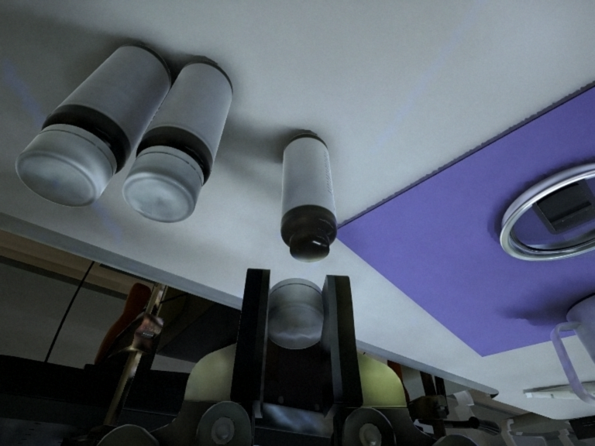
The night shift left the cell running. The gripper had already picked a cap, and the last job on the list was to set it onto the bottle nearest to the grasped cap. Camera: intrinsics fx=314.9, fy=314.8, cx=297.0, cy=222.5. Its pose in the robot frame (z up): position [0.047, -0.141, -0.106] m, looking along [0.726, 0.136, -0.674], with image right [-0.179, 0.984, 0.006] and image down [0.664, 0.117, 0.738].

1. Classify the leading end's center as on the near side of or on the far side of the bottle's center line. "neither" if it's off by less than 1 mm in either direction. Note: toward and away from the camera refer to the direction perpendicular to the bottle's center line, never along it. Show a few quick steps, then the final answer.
Leading end at (295, 300), bottle at (309, 250)
Gap along the axis ≈ 19.4 mm
Pushed straight on, it lands at (295, 258)
Its miss has a component of 7.1 px to the far side
Scale that way ≈ 1.48 px/mm
Offset = 7.1 / 1.48 = 4.8 mm
Answer: far side
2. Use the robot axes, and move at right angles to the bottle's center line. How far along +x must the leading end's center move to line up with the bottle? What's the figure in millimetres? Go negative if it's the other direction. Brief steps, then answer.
Move right ≈ 5.8 mm, along [-0.20, 0.98, 0.00]
Move to the far side ≈ -4.8 mm, along [0.98, 0.20, 0.00]
x: 5.8 × -0.2 + -4.8 × 0.98 = -5.9 mm
Answer: -5.9
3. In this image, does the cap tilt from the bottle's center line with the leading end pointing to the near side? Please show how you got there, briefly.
Leading end at (295, 300)
10 mm back along its center line: (295, 320)
If it were straight, that would be at (295, 326)
The difference has a component of 4.5 px to the near side
At about 1.27 px/mm, that's 4.5 / 1.27 = 3.5 mm
Its back end leans asin(3.5 / 10) = 20° that way, so its leading end points to the far side
Answer: no
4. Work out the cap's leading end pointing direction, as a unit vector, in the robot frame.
[0.35, 0.06, -0.93]
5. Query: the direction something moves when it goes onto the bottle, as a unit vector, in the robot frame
[0.00, 0.00, -1.00]
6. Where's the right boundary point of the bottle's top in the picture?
(329, 250)
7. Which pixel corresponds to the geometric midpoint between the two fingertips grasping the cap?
(297, 287)
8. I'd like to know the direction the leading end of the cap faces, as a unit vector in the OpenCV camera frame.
[-0.01, -0.45, 0.89]
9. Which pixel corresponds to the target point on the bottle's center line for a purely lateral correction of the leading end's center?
(311, 293)
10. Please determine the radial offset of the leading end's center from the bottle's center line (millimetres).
7.6
